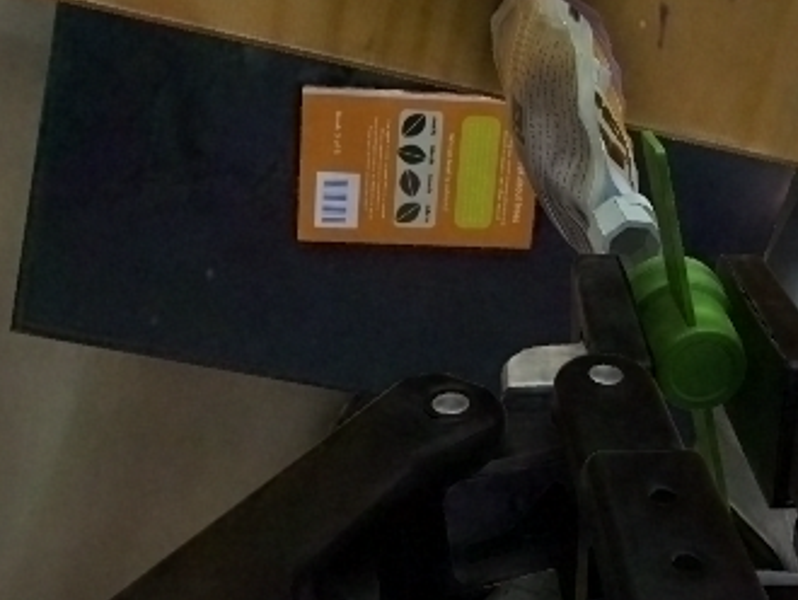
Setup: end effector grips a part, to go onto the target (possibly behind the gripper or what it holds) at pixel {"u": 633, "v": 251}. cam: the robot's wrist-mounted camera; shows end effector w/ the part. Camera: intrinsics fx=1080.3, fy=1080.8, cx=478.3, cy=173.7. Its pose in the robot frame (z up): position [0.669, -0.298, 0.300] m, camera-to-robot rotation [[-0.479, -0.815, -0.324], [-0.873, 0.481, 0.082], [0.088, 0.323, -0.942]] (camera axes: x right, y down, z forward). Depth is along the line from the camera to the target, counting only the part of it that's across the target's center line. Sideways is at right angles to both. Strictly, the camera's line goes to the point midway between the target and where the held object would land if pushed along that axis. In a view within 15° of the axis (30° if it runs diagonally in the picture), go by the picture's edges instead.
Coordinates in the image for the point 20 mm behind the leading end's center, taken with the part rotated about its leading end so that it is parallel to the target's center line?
(702, 371)

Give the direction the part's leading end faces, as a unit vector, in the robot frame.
[0.01, 0.01, -1.00]

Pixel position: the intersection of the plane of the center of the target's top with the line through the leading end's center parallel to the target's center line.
(626, 238)

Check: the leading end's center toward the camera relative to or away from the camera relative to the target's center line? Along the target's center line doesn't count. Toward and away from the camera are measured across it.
toward

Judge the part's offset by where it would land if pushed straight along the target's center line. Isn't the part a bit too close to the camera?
Yes

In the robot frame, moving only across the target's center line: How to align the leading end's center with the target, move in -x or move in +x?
-x

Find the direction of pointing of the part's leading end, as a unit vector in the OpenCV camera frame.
[-0.10, -0.33, 0.94]

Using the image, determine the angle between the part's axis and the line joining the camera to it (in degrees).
31 degrees

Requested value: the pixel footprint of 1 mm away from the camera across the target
5.0

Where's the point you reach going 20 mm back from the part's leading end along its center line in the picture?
(704, 372)

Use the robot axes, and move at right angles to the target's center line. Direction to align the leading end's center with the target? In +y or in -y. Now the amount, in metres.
0.0000 m

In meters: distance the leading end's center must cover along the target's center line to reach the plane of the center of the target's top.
0.0283 m

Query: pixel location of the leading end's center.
(665, 307)

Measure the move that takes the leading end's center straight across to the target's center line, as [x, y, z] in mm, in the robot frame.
[-3.0, 0.0, 0.0]
